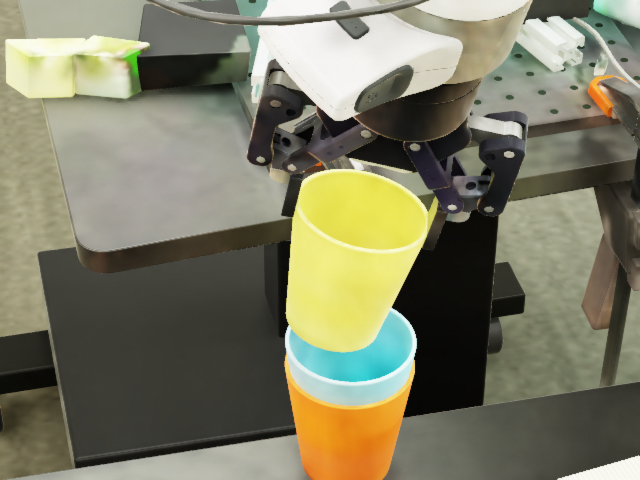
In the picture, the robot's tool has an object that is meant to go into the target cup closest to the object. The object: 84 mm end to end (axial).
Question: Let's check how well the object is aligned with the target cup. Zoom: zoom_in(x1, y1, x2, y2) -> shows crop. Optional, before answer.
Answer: zoom_in(230, 180, 500, 450)
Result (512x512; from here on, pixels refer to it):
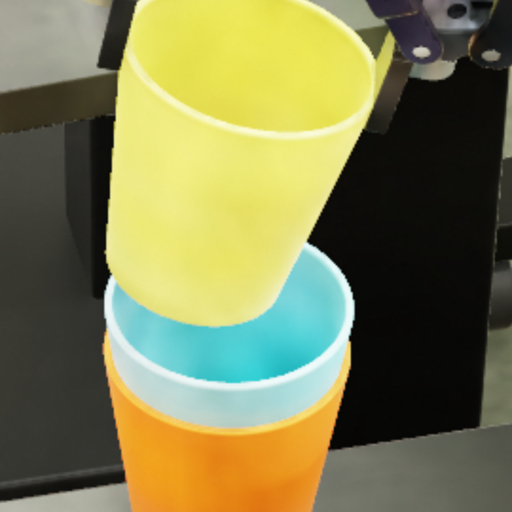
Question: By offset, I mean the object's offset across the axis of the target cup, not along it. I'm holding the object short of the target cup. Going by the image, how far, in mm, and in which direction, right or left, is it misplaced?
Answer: 12 mm, left
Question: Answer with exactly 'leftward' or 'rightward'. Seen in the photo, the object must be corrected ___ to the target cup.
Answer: rightward
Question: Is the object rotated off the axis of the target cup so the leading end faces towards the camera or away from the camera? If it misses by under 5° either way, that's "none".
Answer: none
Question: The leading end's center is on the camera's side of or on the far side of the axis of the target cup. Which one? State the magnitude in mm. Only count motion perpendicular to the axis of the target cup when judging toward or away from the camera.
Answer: camera's side, 2 mm
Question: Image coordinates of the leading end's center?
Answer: [192, 270]
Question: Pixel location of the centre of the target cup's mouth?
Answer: [229, 302]
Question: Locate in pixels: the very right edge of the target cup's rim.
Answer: [346, 306]
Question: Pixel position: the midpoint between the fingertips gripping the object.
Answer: [239, 92]
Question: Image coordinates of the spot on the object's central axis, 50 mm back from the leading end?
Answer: [227, 144]
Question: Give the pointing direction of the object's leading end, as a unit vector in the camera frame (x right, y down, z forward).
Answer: [-0.21, 0.79, 0.57]
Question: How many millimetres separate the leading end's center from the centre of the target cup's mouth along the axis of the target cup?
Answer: 15 mm
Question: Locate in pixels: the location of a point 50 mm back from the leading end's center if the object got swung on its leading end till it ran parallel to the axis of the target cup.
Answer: [195, 145]
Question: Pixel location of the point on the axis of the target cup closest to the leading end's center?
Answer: [230, 267]
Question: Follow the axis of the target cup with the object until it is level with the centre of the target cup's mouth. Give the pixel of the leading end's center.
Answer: [191, 305]
